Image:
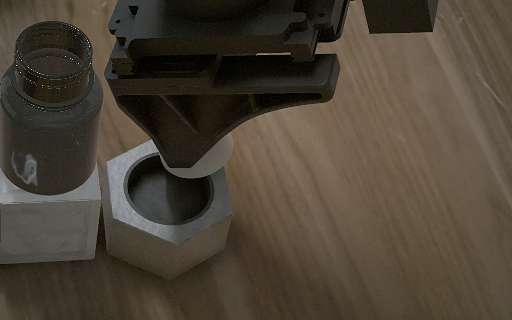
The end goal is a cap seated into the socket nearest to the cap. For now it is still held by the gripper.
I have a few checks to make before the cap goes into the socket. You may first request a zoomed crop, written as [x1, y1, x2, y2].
[80, 30, 300, 250]
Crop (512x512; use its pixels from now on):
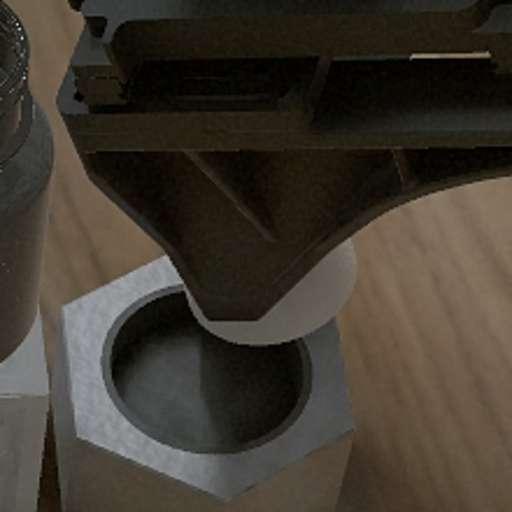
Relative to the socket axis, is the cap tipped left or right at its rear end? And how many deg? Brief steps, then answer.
Bottom at [272, 280]
10 mm back along its center line: [263, 249]
If it were straight, that would be at [278, 251]
The difference has a component of 15.3 px left
At about 4.68 px/mm, that's 15.3 / 4.68 = 3.3 mm
Its rear end leans asin(3.3 / 10) = 19° that way, so its bottom points right
So: left, 19°
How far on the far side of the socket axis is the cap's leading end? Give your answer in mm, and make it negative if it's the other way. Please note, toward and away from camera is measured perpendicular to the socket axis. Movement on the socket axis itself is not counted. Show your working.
Bottom at [272, 280], socket at [207, 367]
Gap along the axis ≈ 8.1 mm
Pushed straight in, it lands at [268, 302]
Its miss has a component of 74.8 px away from the camera
Scale that way ≈ 3.67 px/mm
Offset = 74.8 / 3.67 = 20.4 mm
So: 20.4
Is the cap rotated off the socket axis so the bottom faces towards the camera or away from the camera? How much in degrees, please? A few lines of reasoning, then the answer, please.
Bottom at [272, 280]
10 mm back along its center line: [263, 249]
If it were straight, that would be at [278, 251]
The difference has a component of 1.1 px away from the camera
At about 3.63 px/mm, that's 1.1 / 3.63 = 0.3 mm
Its rear end leans asin(0.3 / 10) = 2° that way, so its bottom points towards the camera
So: towards, 2°
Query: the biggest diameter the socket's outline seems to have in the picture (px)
195 px
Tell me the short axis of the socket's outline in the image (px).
155 px
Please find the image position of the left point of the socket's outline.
[111, 348]
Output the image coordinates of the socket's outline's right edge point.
[302, 385]
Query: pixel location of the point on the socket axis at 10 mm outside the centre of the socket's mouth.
[212, 339]
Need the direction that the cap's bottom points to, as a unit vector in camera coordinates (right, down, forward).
[0.16, 0.66, 0.74]
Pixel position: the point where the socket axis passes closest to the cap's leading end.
[211, 344]
